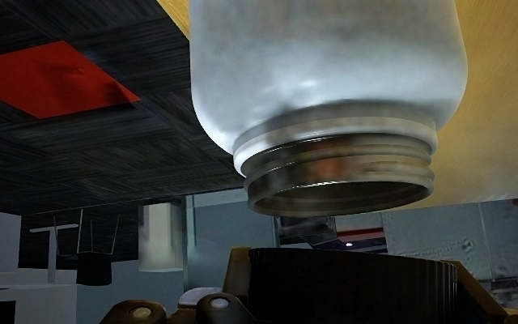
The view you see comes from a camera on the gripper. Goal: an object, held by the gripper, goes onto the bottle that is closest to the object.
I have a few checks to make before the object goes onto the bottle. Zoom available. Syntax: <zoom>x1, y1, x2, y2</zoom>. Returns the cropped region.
<zoom>130, 4, 450, 324</zoom>
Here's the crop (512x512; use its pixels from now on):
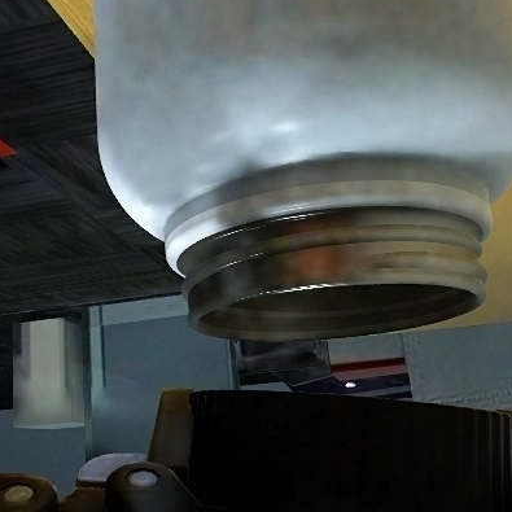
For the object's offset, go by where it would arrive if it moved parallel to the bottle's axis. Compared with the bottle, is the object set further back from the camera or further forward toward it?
Further back
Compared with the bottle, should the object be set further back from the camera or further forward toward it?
Further forward
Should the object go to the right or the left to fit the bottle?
It should go to the left.
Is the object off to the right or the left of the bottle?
It's off to the right.
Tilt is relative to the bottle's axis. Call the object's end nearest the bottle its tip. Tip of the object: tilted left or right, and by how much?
Right by 9°
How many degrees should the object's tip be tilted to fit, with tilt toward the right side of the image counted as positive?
-9°
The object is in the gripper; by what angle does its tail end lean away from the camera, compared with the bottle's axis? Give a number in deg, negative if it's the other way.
0
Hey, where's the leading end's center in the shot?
(348, 405)
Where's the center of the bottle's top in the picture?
(333, 317)
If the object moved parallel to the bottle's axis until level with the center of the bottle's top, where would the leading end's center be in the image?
(340, 329)
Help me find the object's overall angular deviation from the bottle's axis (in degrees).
9°
